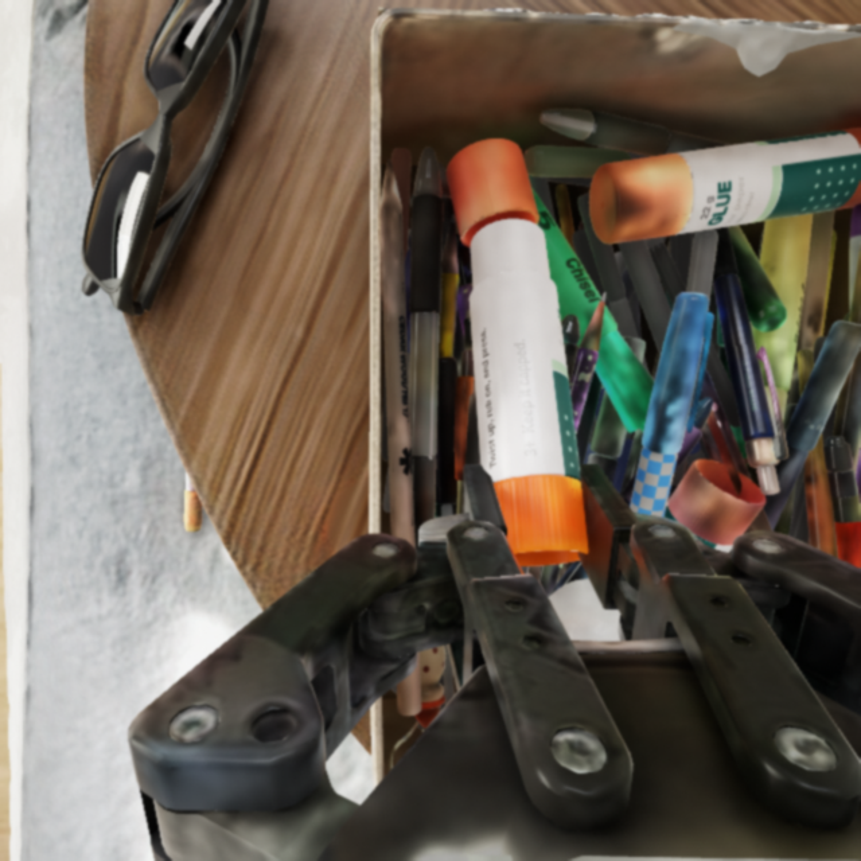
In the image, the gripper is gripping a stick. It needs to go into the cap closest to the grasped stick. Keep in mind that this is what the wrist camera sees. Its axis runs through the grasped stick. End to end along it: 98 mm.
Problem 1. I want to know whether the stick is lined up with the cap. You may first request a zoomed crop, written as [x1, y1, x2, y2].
[320, 110, 710, 500]
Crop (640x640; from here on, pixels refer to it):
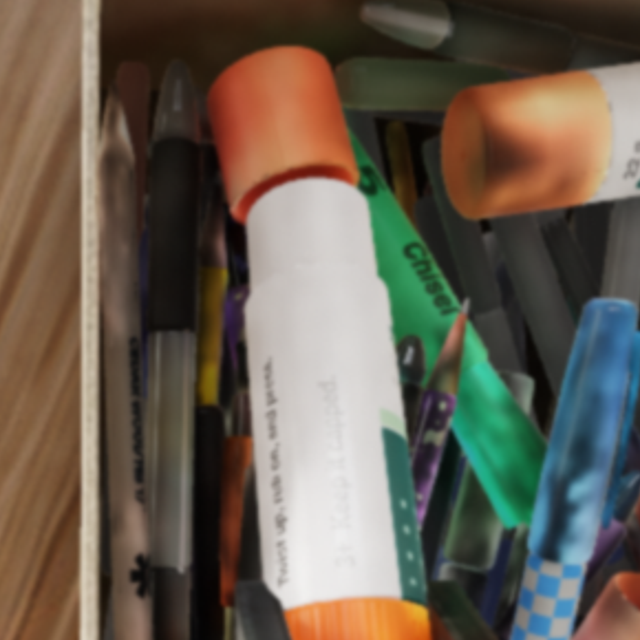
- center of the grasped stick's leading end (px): [307, 219]
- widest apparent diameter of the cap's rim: 122 px
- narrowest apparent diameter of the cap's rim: 52 px
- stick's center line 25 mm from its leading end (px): [318, 331]
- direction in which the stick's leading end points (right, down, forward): [-0.04, -0.93, 0.36]
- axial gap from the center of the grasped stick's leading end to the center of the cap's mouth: 9 mm
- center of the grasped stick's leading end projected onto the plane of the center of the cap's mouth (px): [297, 178]
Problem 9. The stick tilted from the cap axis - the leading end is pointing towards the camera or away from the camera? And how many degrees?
15° away
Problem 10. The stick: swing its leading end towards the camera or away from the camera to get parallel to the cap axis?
towards
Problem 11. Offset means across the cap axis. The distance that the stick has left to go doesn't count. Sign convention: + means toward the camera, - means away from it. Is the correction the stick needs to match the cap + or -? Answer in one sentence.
The correction is -.
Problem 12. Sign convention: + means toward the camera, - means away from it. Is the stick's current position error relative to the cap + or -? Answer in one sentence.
The error is +.
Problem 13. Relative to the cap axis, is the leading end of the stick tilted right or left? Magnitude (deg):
7° right
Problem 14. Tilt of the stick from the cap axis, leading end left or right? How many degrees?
7° right
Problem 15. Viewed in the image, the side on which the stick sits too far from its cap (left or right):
Right
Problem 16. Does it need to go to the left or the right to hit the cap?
left
